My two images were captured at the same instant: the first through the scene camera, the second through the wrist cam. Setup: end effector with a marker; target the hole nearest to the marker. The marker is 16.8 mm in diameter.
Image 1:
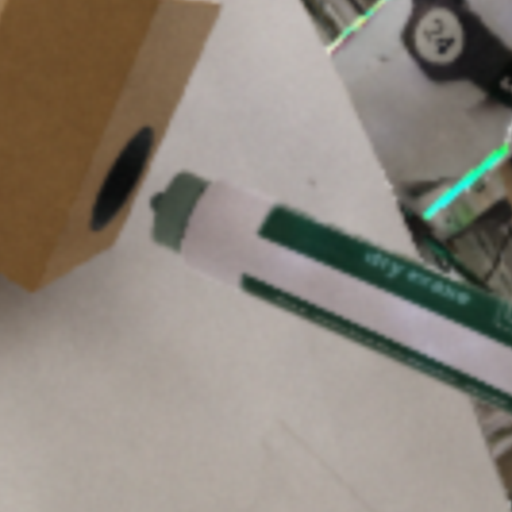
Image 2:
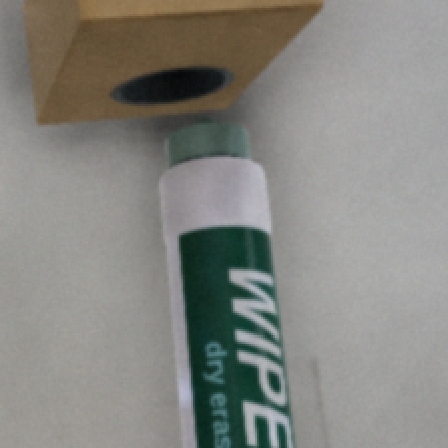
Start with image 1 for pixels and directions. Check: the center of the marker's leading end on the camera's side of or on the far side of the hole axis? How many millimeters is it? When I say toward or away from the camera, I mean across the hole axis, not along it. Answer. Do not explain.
far side, 5.6 mm
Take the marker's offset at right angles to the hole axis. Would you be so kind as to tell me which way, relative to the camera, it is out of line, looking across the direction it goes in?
Away from the camera
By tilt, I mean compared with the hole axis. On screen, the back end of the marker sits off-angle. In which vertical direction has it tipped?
Up
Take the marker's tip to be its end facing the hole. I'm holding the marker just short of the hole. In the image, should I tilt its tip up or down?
Up
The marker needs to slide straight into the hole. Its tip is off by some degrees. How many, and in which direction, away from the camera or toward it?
8 degrees, away from the camera.
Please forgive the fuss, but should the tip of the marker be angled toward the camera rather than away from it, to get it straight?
Yes
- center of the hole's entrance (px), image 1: [122, 179]
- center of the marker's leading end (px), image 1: [151, 199]
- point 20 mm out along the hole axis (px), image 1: [226, 237]
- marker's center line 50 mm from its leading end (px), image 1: [422, 316]
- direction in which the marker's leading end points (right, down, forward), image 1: [-0.83, -0.39, 0.40]
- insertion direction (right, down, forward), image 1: [-0.83, -0.49, 0.26]
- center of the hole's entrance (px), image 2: [172, 87]
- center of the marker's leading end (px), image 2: [204, 116]
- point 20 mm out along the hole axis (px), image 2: [191, 208]
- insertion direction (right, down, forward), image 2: [-0.13, -0.95, 0.27]
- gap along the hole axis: 4.7 mm
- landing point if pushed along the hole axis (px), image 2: [199, 89]
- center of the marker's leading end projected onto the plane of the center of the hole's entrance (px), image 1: [128, 186]
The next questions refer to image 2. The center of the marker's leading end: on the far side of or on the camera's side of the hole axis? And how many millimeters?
far side, 3.7 mm
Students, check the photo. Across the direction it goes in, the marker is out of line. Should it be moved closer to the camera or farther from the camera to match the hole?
Closer
